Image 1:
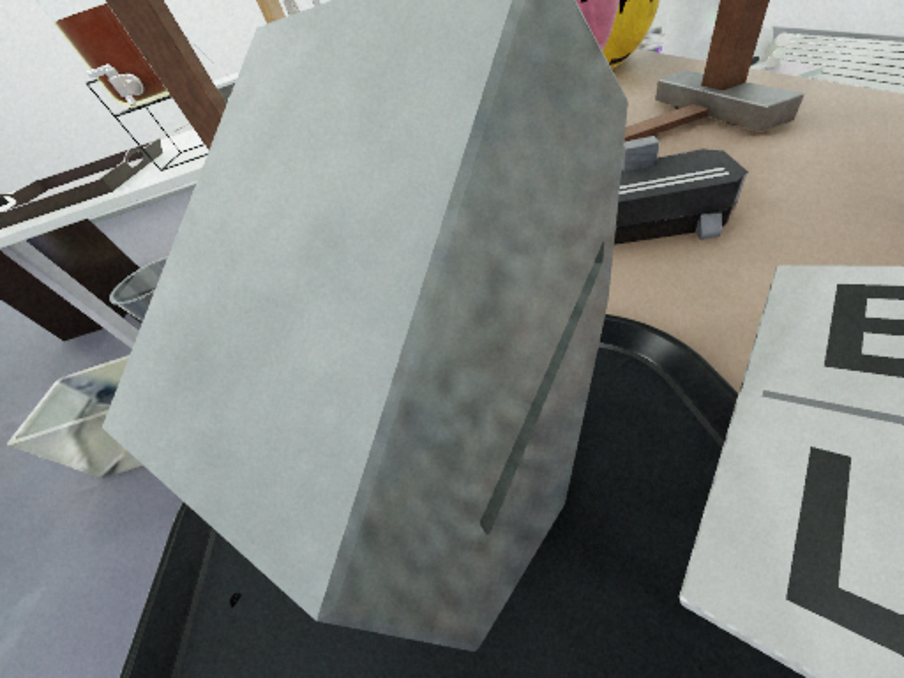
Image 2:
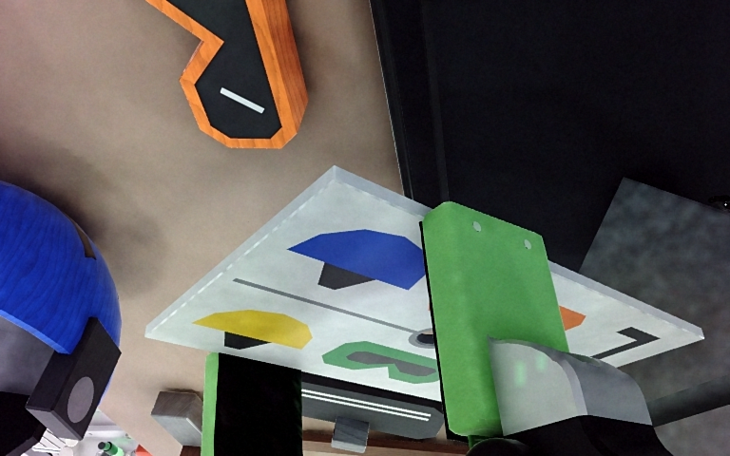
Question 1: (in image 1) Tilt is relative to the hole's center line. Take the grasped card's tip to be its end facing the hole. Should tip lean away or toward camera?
toward
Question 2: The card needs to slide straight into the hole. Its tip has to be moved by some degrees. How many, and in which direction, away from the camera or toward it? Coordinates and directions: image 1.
15 degrees, toward the camera.
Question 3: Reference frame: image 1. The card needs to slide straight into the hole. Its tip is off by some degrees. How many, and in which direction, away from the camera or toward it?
15 degrees, away from the camera.
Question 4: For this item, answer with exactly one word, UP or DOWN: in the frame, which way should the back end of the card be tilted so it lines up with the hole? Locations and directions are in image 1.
DOWN
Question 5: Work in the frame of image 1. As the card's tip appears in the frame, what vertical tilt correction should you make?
Tip tilted up
